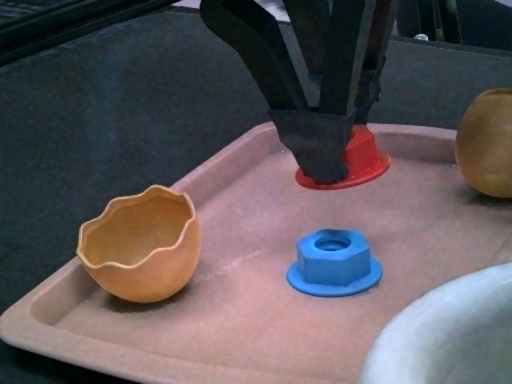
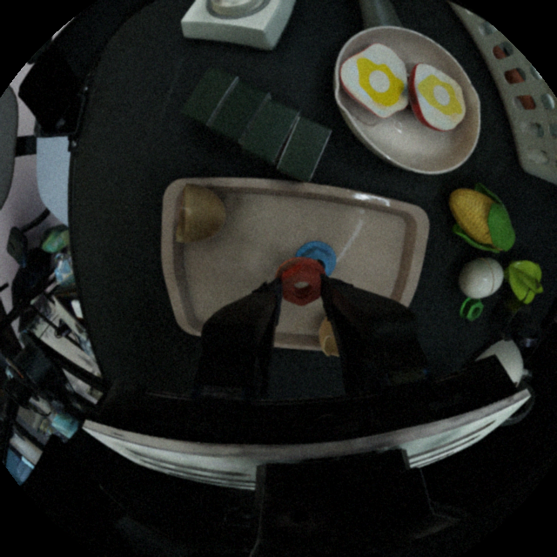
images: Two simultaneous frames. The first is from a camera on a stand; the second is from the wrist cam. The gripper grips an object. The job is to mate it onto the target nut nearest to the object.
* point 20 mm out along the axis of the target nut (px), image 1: [329, 190]

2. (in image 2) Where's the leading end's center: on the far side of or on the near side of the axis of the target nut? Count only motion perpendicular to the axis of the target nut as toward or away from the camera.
near side
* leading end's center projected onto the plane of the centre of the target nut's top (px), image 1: [346, 227]
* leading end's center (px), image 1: [343, 171]

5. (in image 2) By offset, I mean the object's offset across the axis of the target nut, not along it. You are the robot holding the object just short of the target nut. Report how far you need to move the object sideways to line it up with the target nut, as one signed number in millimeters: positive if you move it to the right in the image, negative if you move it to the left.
+12.8 mm

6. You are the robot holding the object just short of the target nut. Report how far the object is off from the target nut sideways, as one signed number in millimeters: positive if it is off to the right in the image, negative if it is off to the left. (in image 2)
-12.8 mm
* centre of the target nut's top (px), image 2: [316, 267]

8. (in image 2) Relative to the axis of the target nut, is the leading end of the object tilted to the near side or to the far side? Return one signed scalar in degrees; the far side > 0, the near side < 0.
-7
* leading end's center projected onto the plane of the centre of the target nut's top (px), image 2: [299, 265]
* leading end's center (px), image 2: [300, 278]
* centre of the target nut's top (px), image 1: [332, 242]
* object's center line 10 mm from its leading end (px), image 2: [301, 287]
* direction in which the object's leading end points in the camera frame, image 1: [0.20, 0.91, 0.36]
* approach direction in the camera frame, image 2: [0.05, -0.44, 0.89]
